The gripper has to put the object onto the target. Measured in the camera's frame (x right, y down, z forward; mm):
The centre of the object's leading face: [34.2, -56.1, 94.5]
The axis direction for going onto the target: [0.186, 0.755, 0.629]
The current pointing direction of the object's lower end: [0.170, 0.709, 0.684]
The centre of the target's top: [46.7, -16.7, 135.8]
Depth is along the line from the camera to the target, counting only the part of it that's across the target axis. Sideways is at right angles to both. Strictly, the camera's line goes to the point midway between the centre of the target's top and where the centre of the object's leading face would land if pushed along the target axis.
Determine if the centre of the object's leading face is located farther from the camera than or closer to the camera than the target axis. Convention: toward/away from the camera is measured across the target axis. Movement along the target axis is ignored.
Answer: closer
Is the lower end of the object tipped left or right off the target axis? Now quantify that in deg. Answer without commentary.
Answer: left, 2°
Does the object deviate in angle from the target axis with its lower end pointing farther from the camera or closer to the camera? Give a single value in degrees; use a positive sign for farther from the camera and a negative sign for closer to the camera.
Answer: +4
